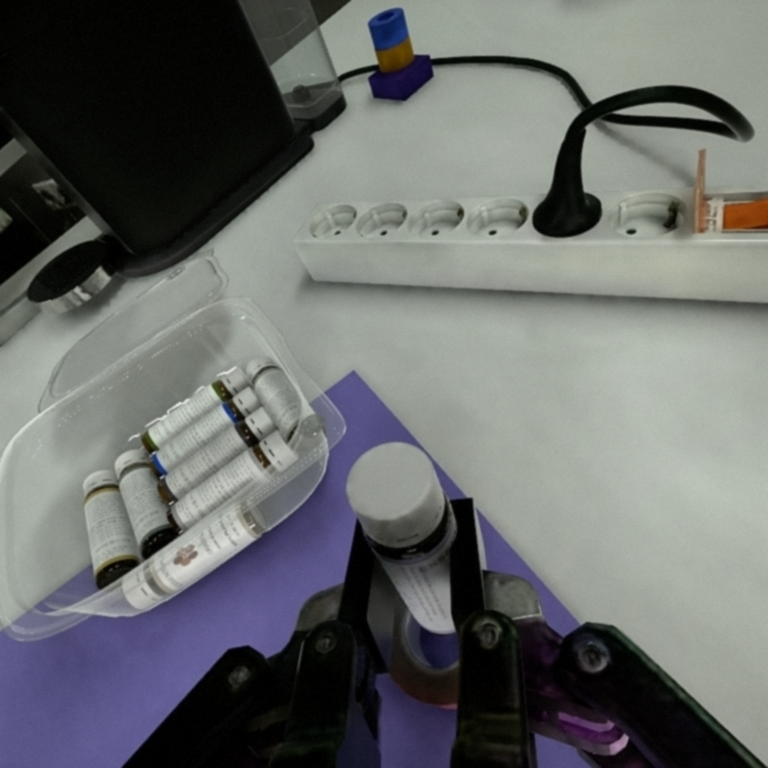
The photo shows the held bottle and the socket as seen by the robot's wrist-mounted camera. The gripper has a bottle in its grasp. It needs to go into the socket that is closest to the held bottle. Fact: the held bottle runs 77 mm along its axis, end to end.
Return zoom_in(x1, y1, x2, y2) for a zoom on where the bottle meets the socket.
zoom_in(260, 440, 580, 760)
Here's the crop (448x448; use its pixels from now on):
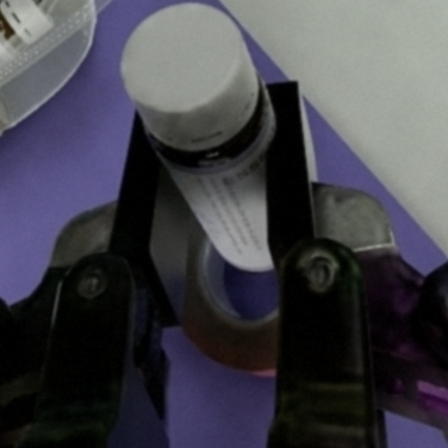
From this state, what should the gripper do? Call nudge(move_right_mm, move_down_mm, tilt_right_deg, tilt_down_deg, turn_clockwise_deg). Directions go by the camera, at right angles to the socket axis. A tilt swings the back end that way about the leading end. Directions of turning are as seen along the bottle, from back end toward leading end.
nudge(-10.4, 3.1, -2, 8, 0)
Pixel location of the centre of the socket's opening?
[248, 264]
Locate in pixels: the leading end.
[259, 224]
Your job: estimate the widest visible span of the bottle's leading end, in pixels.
99 px
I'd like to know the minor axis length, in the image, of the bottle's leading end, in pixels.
94 px
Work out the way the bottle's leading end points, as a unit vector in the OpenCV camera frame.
[0.26, 0.68, 0.68]
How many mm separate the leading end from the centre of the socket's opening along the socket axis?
Can't tell exactly when looking along the axis: about 30 to 52 mm. A side view would help.
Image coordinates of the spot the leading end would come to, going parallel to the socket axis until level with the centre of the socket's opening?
[283, 250]
